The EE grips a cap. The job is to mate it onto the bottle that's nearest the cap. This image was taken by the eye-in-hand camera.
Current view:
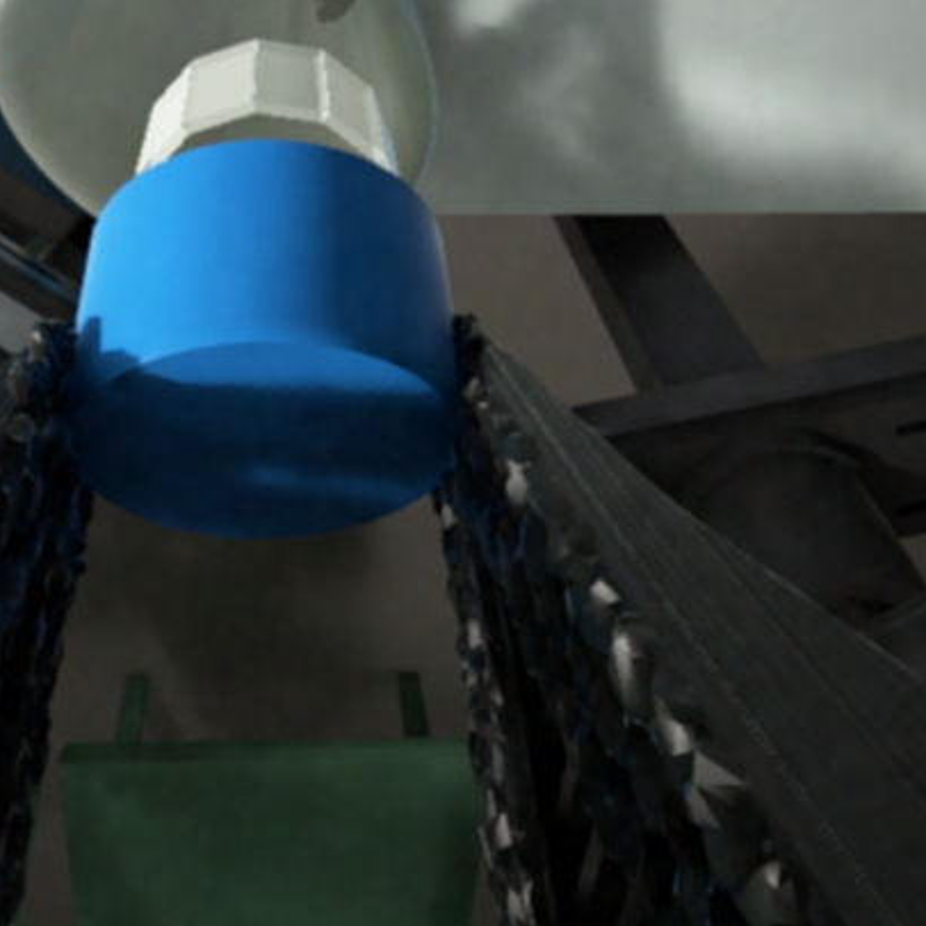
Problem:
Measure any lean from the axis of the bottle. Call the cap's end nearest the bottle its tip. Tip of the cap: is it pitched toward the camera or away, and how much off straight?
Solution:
Toward, 17°

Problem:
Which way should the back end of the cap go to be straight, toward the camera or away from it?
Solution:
Toward the camera, by 17°.
